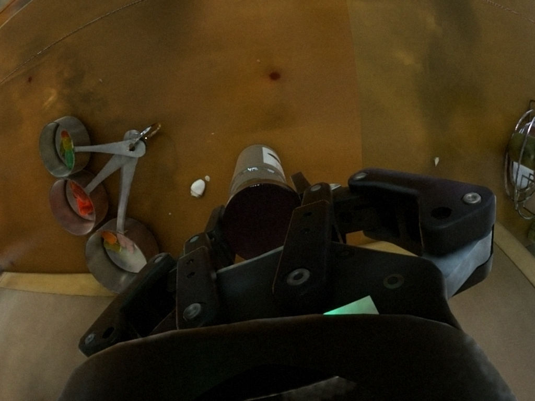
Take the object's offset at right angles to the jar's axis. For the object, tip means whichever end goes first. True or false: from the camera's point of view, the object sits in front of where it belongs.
True
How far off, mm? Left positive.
-3.6 mm
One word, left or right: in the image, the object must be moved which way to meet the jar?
left
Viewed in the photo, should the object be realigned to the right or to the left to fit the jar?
Left
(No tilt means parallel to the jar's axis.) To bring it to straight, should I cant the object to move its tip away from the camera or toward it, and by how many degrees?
Tip toward the camera, 9°
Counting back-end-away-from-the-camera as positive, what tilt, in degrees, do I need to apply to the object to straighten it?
9 degrees
